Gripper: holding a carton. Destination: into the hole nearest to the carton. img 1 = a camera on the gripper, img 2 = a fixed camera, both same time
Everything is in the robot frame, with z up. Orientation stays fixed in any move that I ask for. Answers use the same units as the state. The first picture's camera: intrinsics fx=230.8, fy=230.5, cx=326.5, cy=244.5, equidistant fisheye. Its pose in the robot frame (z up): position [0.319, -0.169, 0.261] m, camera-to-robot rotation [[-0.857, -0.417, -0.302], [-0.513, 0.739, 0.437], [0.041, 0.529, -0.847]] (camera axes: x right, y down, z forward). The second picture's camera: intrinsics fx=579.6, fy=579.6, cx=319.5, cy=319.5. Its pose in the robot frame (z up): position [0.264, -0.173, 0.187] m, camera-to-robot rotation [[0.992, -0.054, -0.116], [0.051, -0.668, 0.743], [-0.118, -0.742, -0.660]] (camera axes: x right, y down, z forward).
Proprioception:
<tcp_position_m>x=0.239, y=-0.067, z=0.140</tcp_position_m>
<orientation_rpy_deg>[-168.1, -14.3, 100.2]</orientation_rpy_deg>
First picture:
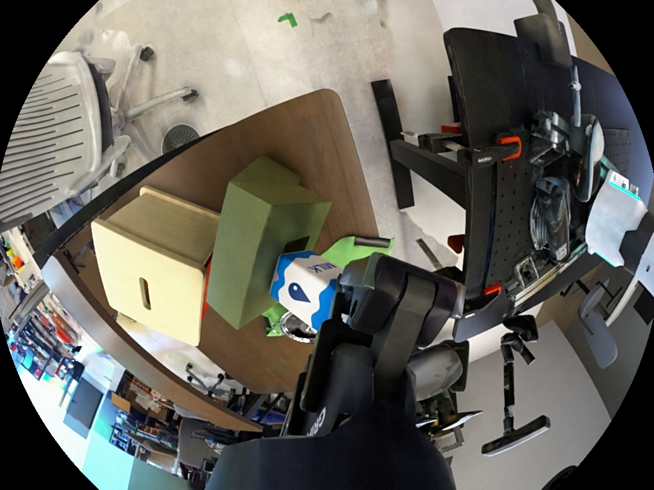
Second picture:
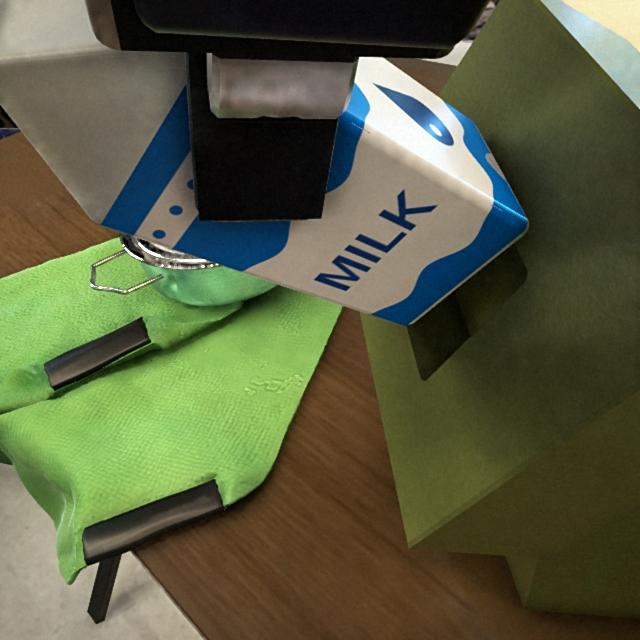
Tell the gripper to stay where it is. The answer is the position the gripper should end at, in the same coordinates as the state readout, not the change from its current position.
x=0.239, y=-0.067, z=0.140

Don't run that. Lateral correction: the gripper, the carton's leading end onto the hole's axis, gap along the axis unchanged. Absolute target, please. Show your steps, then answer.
Now at x=0.239, y=-0.067, z=0.140
Move by x=-0.003, y=-0.007, z=-0.008
x: 0.239 - 0.003 = 0.236
y: -0.067 - 0.007 = -0.074
z: 0.140 - 0.008 = 0.132
=> x=0.236, y=-0.074, z=0.132
